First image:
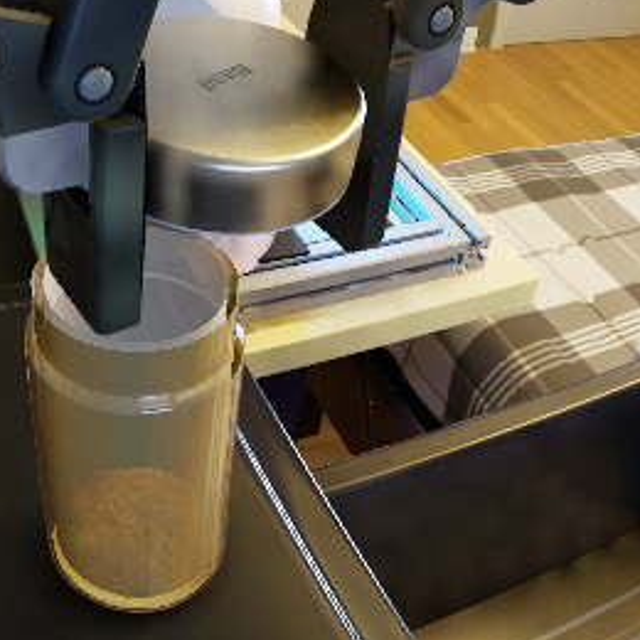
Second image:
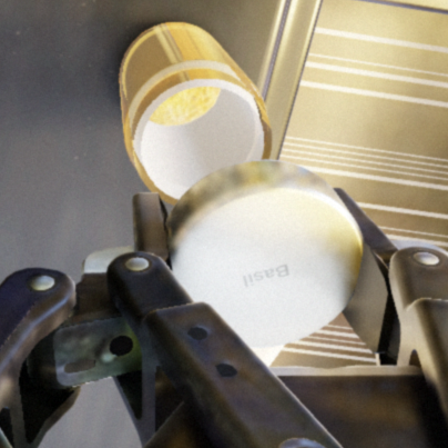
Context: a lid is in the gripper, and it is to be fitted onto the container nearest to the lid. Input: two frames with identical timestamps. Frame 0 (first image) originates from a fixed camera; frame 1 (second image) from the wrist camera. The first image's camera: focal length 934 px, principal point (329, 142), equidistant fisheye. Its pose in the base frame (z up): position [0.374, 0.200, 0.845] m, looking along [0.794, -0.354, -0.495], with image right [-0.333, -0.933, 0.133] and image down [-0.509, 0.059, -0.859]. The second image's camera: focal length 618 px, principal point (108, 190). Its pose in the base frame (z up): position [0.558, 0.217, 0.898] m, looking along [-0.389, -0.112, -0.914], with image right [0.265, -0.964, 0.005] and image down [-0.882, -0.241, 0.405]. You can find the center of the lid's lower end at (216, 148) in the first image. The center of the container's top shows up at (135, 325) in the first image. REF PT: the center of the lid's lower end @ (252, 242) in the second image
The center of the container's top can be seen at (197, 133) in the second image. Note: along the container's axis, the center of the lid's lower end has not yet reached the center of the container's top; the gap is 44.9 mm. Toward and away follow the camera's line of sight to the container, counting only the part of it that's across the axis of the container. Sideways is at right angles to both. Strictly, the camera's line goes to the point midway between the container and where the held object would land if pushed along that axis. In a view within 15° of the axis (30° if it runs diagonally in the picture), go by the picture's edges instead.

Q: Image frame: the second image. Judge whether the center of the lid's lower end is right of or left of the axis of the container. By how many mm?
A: Right, 2.0 mm

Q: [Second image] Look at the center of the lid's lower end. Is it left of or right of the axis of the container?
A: Right

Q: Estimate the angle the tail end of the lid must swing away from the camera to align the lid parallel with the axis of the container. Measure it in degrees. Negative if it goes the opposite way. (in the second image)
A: -4

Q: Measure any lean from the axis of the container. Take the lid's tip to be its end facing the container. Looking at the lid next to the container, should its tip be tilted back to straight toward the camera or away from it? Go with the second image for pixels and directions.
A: Its tip should be tilted back away from the camera.

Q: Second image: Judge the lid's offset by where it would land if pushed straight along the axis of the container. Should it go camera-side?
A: Yes.

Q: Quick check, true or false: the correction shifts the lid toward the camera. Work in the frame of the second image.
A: True
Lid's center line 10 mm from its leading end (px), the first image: (223, 95)
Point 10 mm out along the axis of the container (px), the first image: (135, 285)
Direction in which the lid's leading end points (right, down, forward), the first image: [-0.18, 0.82, 0.54]
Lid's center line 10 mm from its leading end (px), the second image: (262, 266)
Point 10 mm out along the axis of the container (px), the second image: (201, 145)
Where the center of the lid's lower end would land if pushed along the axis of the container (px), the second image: (220, 171)
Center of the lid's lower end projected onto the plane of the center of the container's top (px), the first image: (201, 352)

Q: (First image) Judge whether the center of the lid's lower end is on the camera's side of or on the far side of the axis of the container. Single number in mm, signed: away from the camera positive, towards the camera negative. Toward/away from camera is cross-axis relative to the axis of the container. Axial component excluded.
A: -6.7

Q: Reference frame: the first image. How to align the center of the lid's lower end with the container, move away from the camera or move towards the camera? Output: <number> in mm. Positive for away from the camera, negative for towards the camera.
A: +6.7
